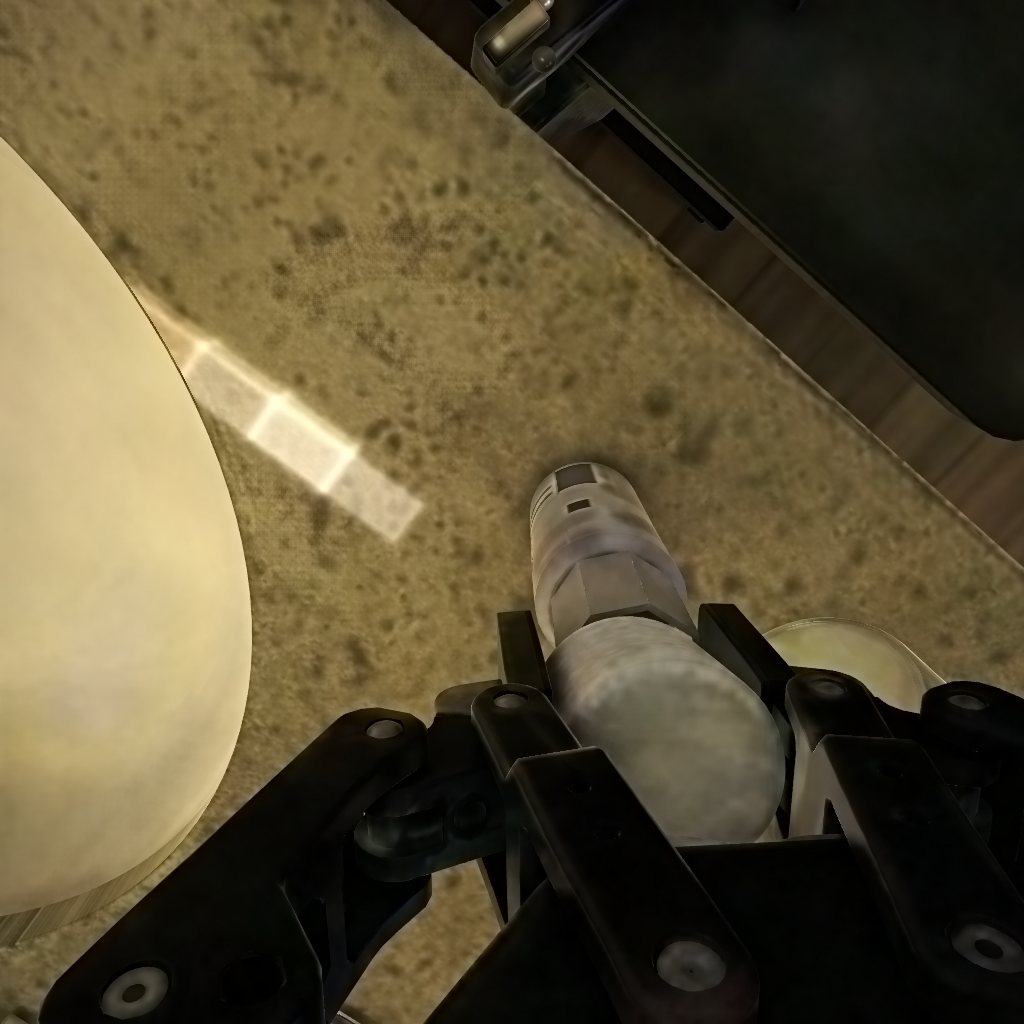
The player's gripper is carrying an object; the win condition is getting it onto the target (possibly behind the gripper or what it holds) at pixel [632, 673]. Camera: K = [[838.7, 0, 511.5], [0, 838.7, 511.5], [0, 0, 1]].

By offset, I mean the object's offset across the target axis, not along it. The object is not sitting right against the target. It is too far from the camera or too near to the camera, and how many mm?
Too far from the camera, by 2.4 mm.
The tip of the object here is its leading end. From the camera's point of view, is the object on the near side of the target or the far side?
The far side.
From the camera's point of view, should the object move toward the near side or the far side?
Toward the near side.
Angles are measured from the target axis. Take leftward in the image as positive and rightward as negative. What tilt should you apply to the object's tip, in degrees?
-7°
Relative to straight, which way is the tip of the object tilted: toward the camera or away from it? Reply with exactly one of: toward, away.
away
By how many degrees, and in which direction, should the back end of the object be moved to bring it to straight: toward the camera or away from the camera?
11°, away from the camera
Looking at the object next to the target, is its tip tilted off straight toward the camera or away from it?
Its tip is tilted off away from the camera.
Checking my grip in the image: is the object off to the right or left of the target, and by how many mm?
Left, 3.0 mm
